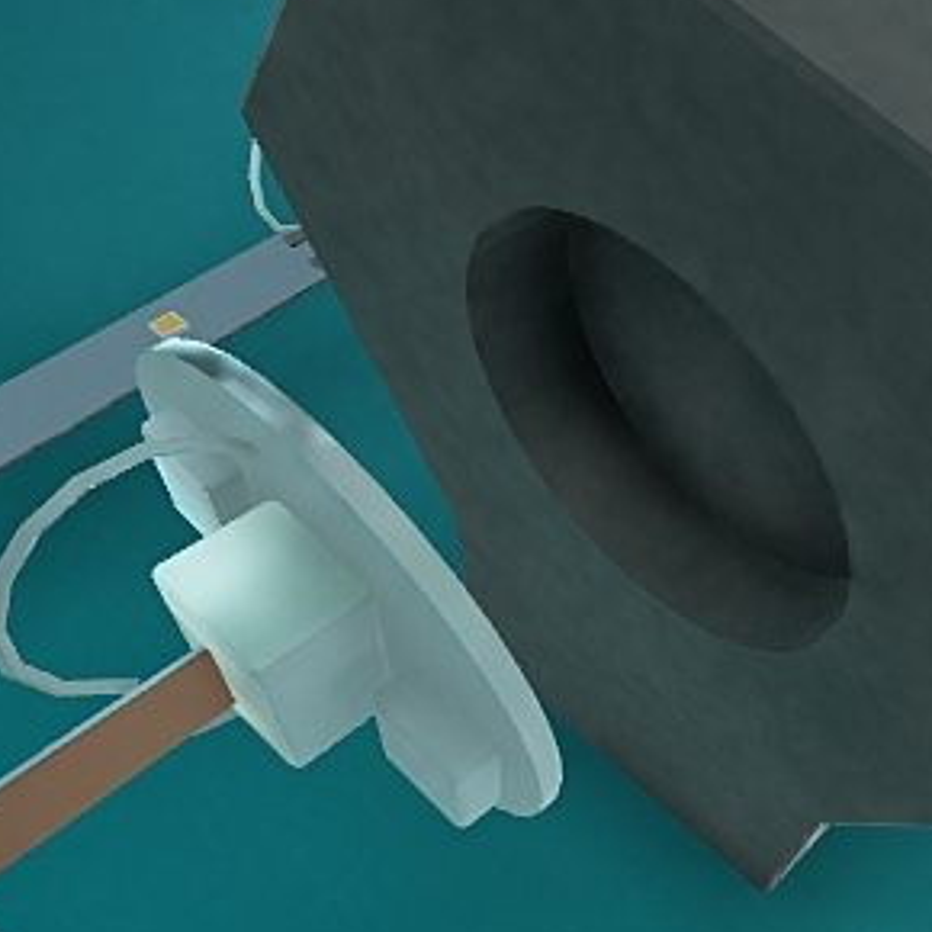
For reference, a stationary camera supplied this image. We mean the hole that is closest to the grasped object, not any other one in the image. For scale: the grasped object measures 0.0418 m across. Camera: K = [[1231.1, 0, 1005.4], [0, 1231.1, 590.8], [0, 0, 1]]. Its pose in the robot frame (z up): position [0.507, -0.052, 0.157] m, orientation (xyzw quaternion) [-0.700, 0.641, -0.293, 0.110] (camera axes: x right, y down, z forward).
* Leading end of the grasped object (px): (368, 587)
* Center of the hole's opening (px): (650, 452)
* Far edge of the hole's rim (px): (564, 509)
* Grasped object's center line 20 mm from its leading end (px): (102, 764)
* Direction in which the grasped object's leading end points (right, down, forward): [0.60, -0.59, 0.54]
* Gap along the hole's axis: 24 mm
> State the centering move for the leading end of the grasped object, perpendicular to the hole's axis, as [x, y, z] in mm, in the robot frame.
[-2.8, -4.0, 0.5]
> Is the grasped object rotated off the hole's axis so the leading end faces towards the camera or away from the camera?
Towards
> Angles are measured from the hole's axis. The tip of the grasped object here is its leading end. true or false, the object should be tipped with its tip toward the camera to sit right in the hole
false
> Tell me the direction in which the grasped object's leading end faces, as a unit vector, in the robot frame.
[0.79, -0.61, 0.04]
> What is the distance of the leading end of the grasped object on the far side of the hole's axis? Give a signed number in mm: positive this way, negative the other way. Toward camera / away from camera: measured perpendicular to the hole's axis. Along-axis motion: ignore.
3
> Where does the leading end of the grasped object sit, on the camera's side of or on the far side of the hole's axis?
Far side
